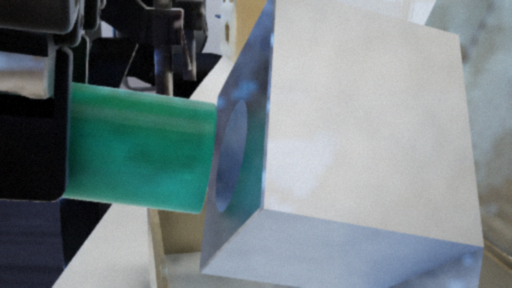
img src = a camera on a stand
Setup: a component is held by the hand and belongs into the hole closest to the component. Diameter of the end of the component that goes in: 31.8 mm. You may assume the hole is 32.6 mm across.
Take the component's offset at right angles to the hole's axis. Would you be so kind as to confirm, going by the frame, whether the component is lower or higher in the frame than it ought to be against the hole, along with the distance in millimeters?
Lower, 2.0 mm
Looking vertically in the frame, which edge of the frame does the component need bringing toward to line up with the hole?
The top edge
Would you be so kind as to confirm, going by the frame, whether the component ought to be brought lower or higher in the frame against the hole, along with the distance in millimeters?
Higher, 2.0 mm
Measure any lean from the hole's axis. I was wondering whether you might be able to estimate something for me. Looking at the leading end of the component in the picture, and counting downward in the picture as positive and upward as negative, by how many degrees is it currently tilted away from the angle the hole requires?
-3°
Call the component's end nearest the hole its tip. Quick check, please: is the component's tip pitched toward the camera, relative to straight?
Yes
